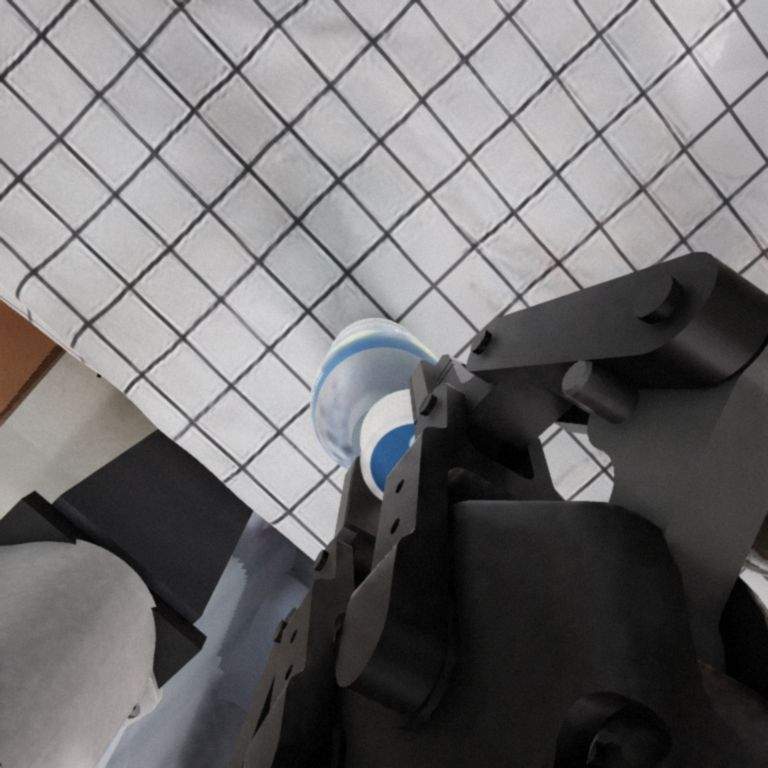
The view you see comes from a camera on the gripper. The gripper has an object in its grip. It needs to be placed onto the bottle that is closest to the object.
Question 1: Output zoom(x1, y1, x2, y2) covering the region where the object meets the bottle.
zoom(300, 290, 530, 520)
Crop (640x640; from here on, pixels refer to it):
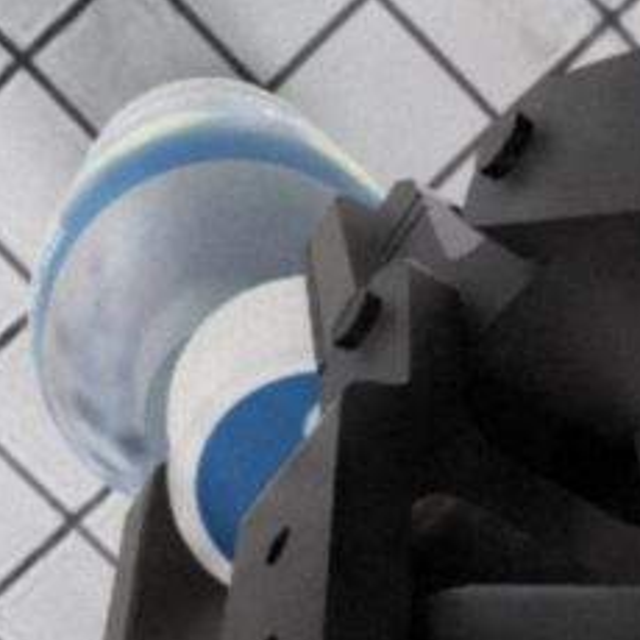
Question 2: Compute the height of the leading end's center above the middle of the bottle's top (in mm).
20.9
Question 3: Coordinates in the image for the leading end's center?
(312, 409)
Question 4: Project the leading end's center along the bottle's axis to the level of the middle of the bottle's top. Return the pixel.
(296, 362)
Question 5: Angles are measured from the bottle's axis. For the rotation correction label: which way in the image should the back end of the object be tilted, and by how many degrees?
Right, 4.3°
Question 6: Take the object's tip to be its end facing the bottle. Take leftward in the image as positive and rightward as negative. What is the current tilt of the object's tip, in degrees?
-4.3°
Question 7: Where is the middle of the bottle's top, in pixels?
(244, 417)
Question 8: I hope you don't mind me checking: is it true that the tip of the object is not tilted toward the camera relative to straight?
No
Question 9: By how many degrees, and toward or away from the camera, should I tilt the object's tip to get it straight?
9.4 degrees, away from the camera.
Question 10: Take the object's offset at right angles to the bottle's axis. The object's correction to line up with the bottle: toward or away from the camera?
Away
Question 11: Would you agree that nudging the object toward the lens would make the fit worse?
Yes
